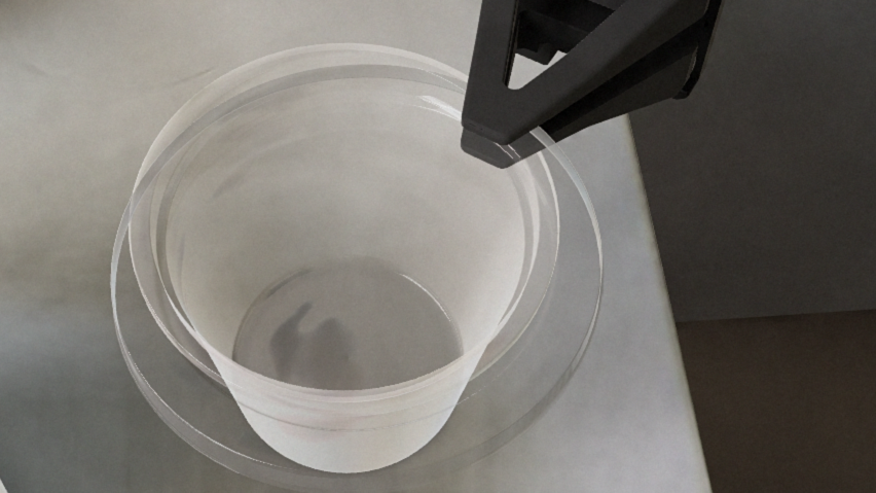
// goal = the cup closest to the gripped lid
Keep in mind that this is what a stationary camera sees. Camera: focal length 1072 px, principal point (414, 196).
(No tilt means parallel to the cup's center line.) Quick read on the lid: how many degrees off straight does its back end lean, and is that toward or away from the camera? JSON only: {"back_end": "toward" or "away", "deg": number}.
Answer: {"back_end": "away", "deg": 4.0}
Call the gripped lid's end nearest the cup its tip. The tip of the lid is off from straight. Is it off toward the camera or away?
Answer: toward
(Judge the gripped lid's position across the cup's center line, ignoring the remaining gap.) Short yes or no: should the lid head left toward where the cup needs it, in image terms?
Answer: Yes
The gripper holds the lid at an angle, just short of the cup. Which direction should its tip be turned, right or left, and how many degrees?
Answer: Left, 3.5 degrees
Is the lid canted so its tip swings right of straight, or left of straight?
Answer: Right
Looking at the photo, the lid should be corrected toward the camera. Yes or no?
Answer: No
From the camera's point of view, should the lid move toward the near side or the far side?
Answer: Toward the far side.
